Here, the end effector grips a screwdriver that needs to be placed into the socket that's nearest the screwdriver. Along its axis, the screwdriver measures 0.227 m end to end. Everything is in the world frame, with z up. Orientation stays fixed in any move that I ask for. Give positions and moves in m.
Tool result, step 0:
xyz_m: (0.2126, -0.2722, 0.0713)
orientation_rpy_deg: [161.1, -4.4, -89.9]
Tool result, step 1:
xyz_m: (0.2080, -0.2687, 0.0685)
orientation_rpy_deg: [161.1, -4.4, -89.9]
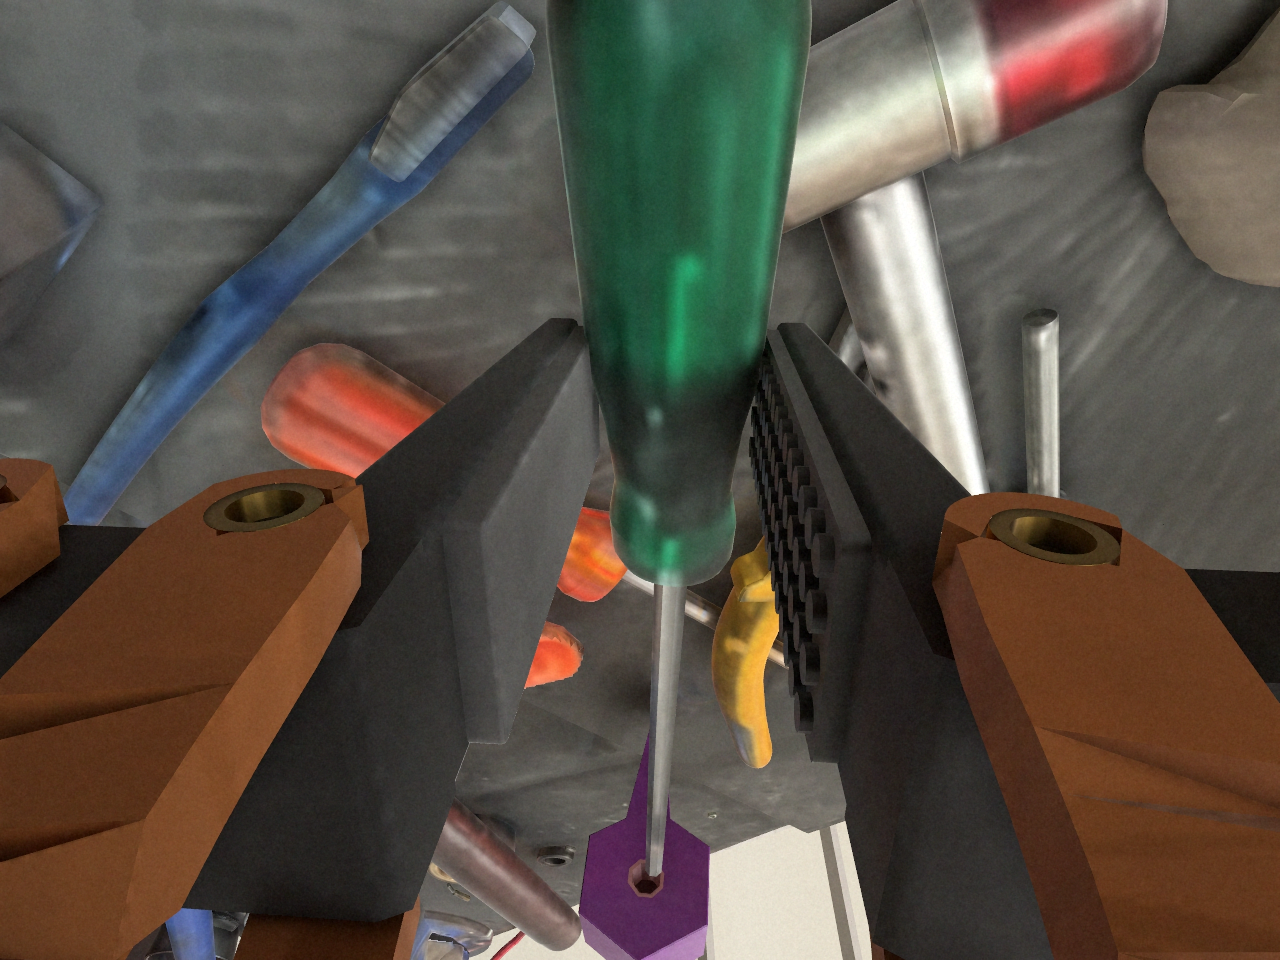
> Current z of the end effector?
0.0685 m
